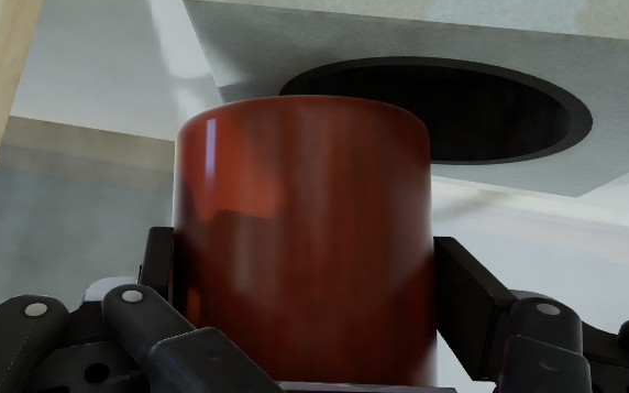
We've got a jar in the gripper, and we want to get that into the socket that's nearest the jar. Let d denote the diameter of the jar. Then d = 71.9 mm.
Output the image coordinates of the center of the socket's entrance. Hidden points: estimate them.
(419, 121)
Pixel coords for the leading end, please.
(297, 129)
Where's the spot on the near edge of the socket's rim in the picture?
(444, 66)
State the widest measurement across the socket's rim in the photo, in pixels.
280
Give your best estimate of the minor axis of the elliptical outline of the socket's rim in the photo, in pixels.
94
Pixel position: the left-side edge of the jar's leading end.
(185, 132)
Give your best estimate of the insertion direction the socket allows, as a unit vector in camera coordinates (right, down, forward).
[0.22, -0.96, 0.19]
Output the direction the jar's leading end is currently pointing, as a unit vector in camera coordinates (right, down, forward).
[0.04, -0.98, 0.17]
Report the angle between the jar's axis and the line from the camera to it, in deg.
75
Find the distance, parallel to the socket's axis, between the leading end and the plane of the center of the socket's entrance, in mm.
8.1 mm
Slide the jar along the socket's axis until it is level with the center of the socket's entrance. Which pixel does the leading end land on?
(302, 103)
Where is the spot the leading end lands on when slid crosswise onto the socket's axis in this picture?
(415, 148)
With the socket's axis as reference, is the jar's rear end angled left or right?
Right
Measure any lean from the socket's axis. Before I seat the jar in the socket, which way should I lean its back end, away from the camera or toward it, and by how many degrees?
Toward the camera, by 4 degrees.
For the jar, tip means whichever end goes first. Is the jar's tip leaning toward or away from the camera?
It's leaning toward the camera.
